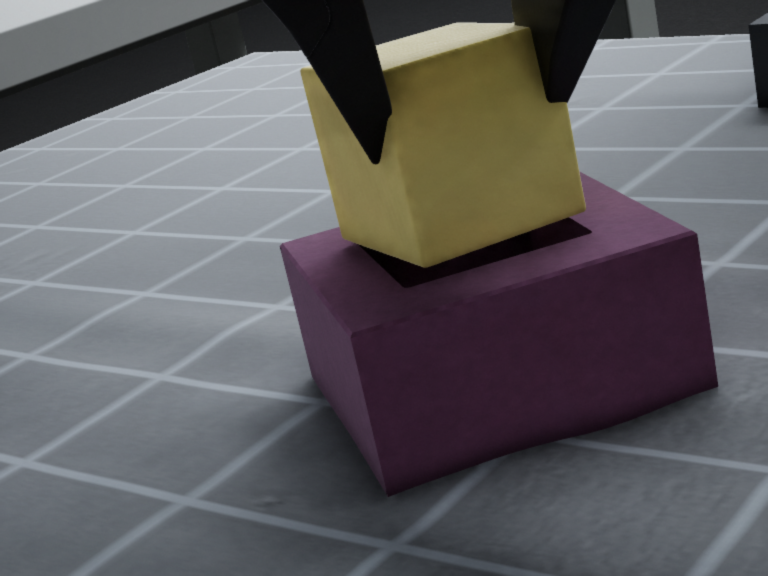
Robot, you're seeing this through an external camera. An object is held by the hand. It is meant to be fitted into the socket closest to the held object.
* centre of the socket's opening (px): (465, 234)

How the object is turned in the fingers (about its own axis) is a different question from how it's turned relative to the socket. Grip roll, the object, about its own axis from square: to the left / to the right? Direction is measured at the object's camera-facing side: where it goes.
right

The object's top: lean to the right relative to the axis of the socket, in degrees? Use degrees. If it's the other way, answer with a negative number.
0
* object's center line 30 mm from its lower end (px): (427, 69)
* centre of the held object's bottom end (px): (460, 226)
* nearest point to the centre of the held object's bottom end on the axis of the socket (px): (463, 224)

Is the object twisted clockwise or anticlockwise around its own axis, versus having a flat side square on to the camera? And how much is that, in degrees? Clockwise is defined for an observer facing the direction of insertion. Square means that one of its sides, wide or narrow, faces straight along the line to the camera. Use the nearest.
anticlockwise, 25°

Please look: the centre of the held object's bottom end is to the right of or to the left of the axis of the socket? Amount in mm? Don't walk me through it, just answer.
left, 0.6 mm

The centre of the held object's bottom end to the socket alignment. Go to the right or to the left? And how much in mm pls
right, 0.6 mm
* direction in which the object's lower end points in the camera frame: [0.21, 0.93, 0.29]
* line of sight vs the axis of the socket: 72°

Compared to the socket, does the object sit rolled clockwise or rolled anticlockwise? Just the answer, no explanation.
anticlockwise

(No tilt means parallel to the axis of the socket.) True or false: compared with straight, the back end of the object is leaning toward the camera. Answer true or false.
false
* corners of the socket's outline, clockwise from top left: (350, 236), (520, 187), (594, 232), (401, 289)
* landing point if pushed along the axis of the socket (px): (462, 235)
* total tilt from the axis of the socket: 3°
